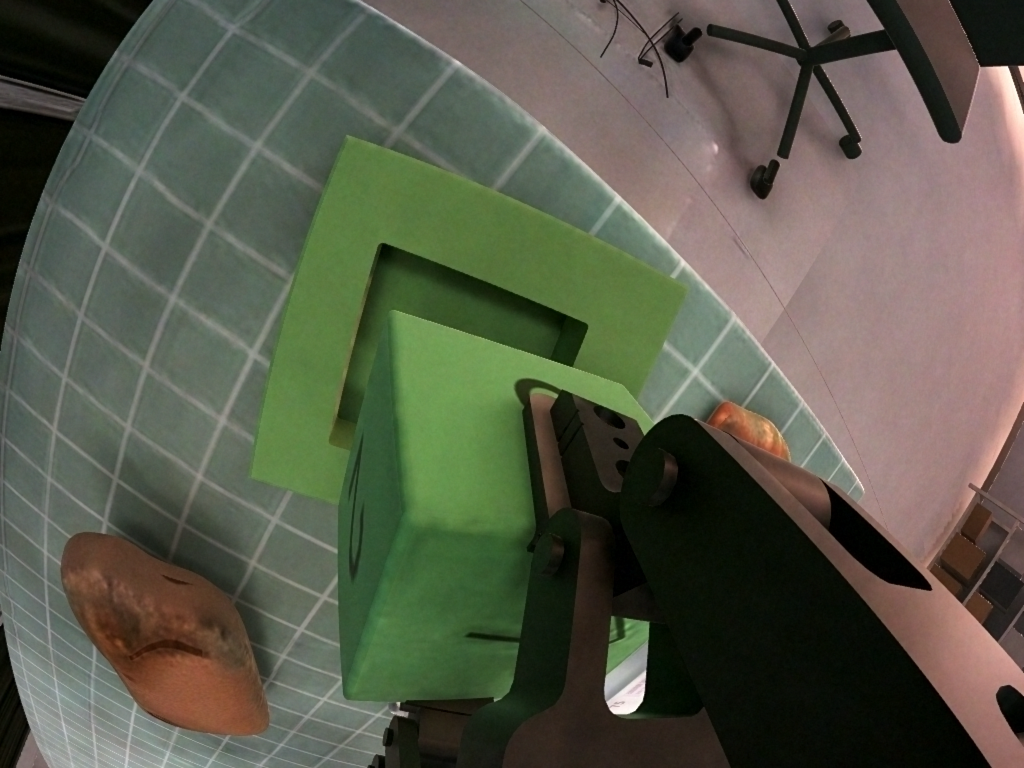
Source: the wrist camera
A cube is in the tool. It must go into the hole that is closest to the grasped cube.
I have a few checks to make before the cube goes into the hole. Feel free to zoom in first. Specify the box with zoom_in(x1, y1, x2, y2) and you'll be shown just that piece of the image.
zoom_in(210, 130, 790, 710)
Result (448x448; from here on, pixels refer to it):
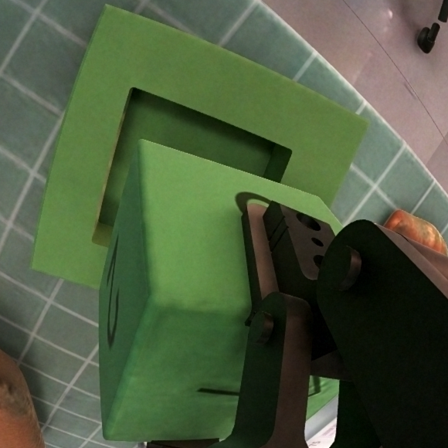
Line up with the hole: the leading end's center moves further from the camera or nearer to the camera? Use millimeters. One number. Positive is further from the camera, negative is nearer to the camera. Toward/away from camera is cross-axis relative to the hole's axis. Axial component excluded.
-9.6
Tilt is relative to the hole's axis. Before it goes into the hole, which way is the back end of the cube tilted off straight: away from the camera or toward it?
The back end is tilted 13° away from the camera.
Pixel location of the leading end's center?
(205, 244)
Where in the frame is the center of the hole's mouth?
(189, 196)
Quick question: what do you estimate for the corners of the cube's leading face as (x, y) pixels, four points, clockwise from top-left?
(138, 136), (325, 196), (248, 311), (89, 288)
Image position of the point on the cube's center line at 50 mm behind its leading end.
(240, 356)
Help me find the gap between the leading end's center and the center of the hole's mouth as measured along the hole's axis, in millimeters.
29.8 mm
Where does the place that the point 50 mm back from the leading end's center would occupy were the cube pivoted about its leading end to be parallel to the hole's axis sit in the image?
(232, 333)
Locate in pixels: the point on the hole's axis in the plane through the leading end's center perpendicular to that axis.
(196, 223)
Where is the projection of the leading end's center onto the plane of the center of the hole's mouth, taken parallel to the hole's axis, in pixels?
(196, 214)
